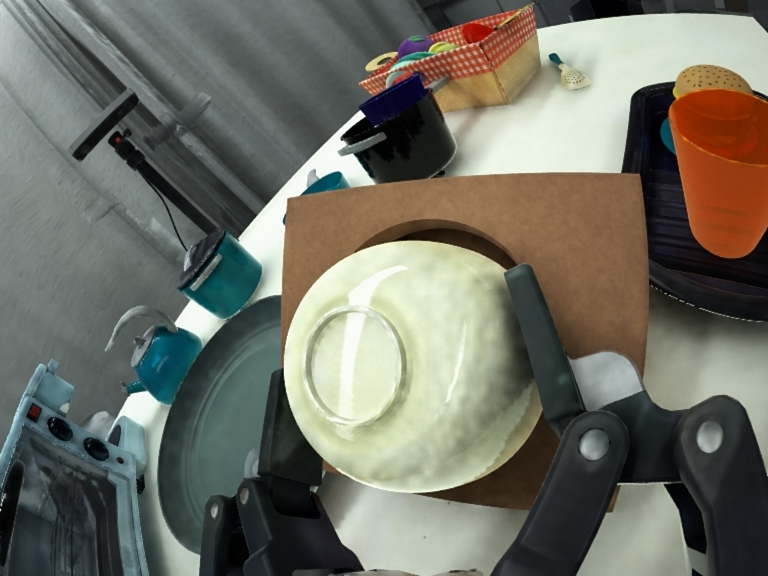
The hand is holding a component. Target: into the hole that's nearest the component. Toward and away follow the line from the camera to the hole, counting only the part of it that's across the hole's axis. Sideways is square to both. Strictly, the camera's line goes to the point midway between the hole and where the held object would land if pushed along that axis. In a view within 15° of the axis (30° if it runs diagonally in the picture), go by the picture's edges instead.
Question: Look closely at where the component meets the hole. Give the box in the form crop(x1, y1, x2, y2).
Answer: crop(220, 116, 680, 576)
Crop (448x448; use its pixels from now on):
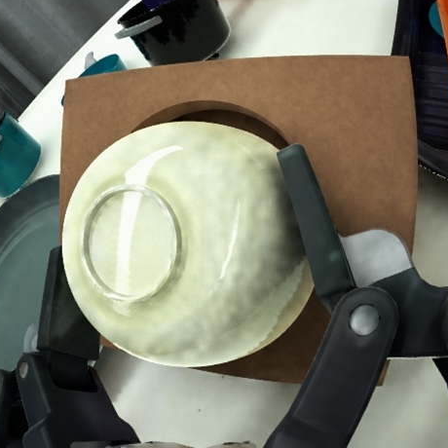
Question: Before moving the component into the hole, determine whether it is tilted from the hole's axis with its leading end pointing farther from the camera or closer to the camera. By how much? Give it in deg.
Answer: closer, 3 degrees
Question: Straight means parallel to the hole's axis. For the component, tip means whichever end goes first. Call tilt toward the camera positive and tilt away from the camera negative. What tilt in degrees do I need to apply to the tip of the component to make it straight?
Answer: -3°
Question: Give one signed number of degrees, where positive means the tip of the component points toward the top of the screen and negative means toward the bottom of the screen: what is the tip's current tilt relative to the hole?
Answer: -12
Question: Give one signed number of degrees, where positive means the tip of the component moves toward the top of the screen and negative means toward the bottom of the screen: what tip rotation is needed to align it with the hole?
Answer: 12
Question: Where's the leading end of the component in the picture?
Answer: [193, 243]
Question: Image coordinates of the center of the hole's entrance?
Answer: [198, 208]
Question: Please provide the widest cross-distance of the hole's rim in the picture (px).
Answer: 214 px
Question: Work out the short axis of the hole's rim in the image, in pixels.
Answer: 208 px
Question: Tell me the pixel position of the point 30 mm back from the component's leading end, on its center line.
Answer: [142, 243]
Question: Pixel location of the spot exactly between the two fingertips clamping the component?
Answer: [168, 196]
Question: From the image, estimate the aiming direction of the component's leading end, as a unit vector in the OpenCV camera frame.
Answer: [0.52, 0.20, 0.83]
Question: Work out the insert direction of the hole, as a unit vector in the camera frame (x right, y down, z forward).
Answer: [0.40, 0.04, 0.91]
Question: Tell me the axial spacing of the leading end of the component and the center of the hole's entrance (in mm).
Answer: 15.1 mm
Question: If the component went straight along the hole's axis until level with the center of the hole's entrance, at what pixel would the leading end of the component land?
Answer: [206, 235]
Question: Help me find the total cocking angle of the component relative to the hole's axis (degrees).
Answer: 12 degrees
